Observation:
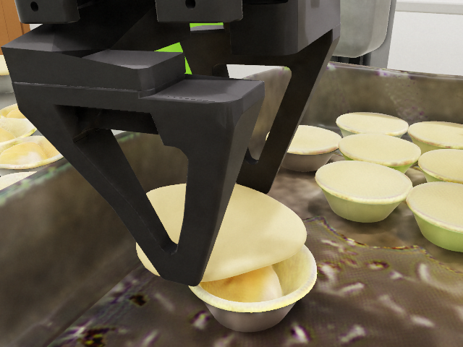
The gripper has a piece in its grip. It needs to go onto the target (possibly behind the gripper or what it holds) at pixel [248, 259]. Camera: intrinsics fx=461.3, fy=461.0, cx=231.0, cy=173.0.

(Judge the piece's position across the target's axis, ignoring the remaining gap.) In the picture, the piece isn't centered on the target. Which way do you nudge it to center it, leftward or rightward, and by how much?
Rightward, 11.3 mm
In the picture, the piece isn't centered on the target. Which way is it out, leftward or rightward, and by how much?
Leftward, 11.3 mm
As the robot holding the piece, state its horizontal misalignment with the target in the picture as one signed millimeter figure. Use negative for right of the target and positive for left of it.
+11.3 mm
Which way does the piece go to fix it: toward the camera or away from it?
Toward the camera, 11.3 mm.
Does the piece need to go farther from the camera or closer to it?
Closer to the camera, by 11.3 mm.
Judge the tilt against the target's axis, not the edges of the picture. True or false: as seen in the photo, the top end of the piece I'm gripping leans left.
True
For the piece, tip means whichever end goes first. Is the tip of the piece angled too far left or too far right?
Too far right
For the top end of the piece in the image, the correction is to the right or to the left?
right
